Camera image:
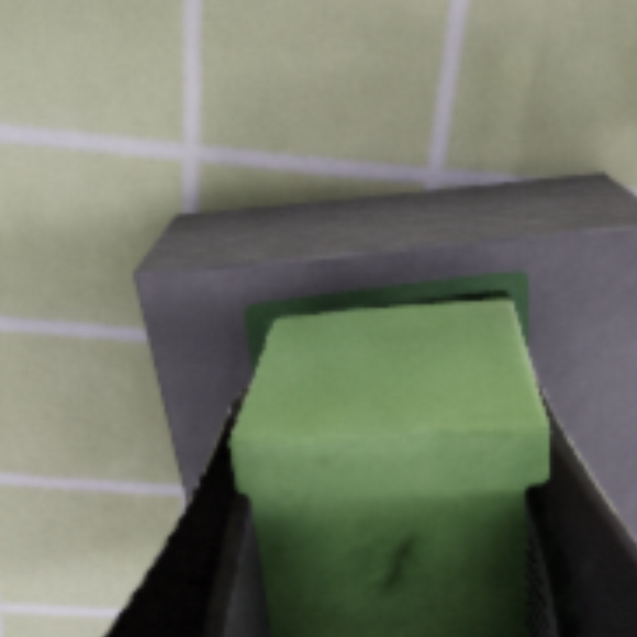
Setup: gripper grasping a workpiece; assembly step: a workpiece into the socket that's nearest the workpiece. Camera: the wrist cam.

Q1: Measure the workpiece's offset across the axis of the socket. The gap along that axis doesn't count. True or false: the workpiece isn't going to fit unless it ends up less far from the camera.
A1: False
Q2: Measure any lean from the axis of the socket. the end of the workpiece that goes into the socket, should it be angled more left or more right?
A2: left
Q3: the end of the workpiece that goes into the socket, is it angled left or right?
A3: right
